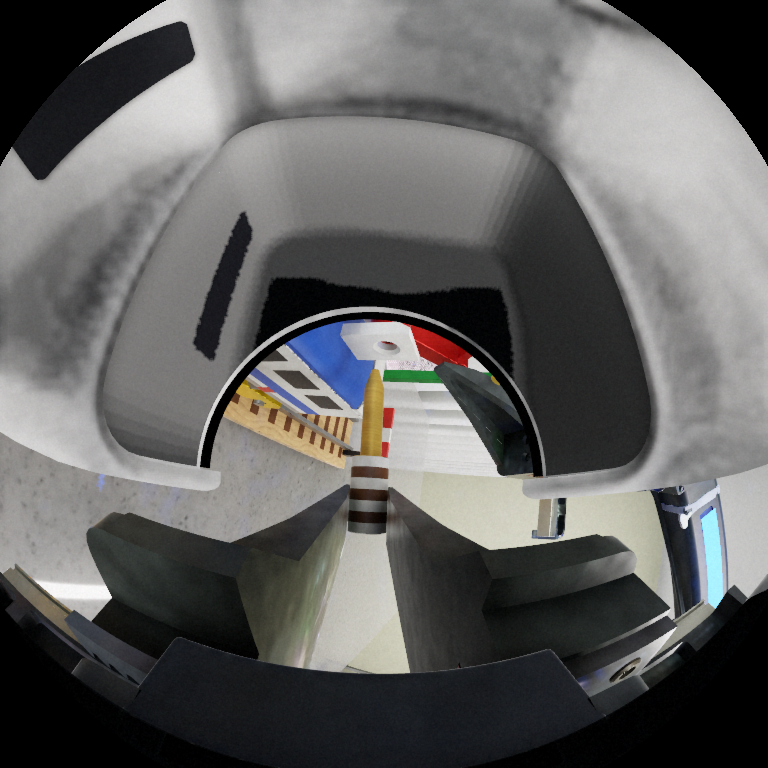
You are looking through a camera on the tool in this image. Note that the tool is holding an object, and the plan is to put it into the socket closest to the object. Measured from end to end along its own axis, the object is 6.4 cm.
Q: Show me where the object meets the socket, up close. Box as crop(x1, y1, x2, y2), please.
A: crop(320, 320, 460, 460)
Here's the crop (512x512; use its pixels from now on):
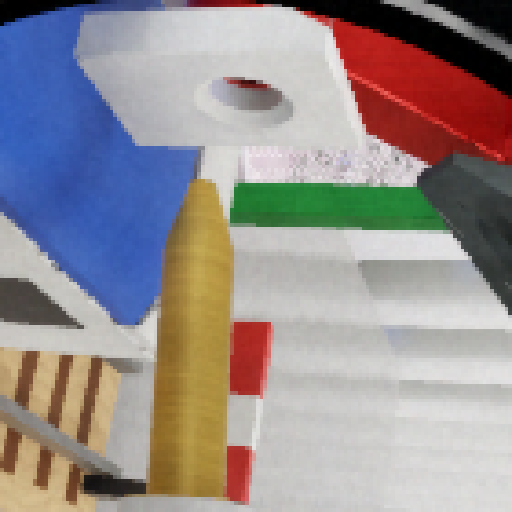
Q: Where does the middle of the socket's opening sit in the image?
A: [245, 102]
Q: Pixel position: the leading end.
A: [202, 185]
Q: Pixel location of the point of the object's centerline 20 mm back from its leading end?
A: [192, 358]
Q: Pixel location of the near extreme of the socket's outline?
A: [249, 81]
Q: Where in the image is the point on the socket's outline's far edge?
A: [240, 122]
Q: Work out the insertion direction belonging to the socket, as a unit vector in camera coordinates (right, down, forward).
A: [0.17, -0.91, 0.37]
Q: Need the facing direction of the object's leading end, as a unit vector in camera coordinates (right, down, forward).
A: [0.04, -0.93, 0.37]
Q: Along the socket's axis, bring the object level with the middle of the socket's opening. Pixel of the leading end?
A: [219, 104]
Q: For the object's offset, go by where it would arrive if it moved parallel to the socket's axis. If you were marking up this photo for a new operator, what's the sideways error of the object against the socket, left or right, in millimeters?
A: Left, 2.8 mm
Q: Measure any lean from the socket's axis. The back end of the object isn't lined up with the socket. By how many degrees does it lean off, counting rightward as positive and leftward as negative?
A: +8°
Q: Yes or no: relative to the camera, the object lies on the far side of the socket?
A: Yes
